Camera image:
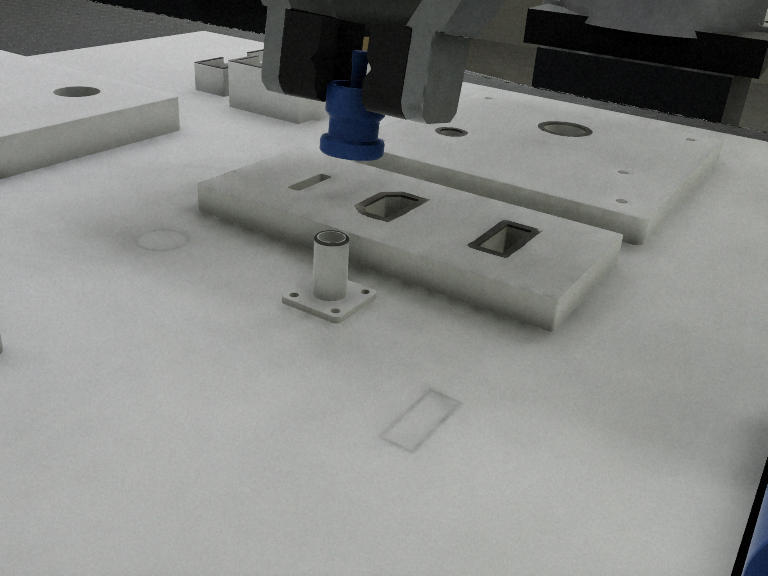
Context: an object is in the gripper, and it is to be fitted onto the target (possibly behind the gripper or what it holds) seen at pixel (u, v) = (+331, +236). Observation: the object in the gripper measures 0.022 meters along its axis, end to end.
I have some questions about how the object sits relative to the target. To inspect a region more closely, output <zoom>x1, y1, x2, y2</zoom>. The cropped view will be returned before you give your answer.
<zoom>220, 0, 550, 330</zoom>
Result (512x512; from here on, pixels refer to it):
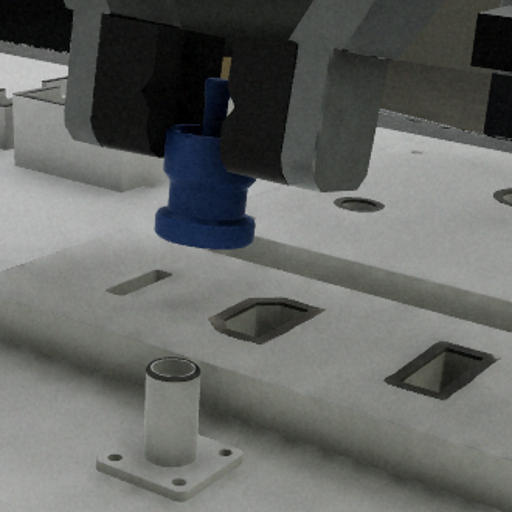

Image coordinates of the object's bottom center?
[203, 237]

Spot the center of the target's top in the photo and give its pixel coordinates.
[173, 367]

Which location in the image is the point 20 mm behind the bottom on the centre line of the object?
[217, 95]

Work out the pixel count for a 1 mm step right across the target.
6.6

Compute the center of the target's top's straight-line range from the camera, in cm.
18.2 cm

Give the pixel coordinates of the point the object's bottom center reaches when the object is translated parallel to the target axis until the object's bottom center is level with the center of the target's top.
[198, 365]

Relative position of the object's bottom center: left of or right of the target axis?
right

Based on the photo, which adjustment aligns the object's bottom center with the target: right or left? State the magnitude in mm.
left, 4 mm

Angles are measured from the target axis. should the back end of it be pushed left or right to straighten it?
left

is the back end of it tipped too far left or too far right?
right

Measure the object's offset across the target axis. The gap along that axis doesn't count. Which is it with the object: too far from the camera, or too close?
Too far from the camera, 1 mm.

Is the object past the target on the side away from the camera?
Yes

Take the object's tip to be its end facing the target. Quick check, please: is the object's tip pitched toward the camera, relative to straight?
Yes

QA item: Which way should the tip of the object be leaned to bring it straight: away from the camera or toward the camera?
The tip should be leaned 5° away from the camera.

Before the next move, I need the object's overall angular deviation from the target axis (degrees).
6°
